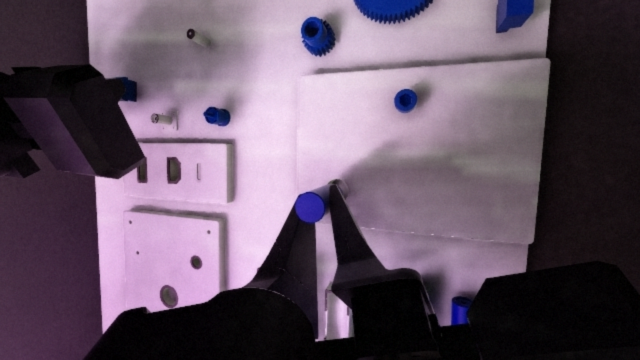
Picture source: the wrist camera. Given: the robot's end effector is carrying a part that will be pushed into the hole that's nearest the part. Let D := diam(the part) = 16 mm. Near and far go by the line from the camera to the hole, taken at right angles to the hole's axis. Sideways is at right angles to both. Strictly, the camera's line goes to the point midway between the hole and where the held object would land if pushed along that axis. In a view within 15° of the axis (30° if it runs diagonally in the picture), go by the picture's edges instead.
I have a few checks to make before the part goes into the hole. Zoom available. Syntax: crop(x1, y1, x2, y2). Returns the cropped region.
crop(270, 140, 370, 240)
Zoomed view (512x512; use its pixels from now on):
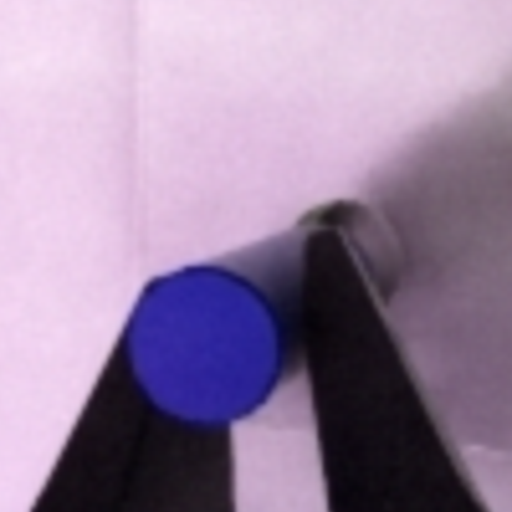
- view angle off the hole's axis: 16°
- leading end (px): (316, 283)
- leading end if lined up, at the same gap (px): (326, 269)
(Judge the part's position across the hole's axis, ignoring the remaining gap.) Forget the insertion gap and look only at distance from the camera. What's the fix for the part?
Move it toward the camera.
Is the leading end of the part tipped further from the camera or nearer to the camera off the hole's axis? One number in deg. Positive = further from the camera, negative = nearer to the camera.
+2
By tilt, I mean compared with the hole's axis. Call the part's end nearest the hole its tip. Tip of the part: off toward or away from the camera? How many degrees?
Away, 2°
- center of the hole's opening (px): (342, 262)
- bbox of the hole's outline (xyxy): [283, 200, 402, 322]
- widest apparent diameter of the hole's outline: 123 px
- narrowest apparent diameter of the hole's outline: 117 px
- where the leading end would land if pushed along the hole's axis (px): (332, 275)
